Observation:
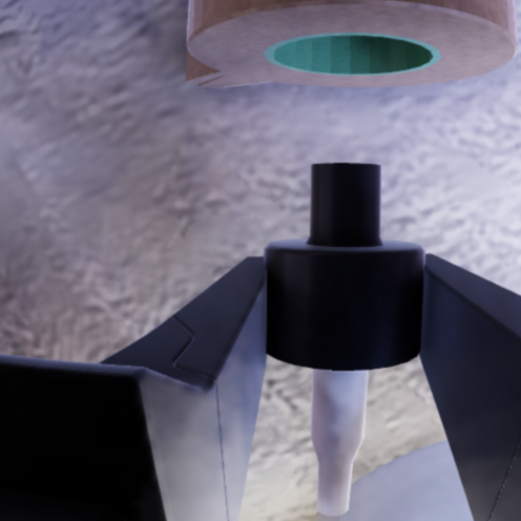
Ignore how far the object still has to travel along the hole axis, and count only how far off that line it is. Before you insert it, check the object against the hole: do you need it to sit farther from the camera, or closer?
Farther
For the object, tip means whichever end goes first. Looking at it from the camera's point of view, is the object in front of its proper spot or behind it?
front
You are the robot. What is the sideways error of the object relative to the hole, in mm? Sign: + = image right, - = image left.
-1.1 mm
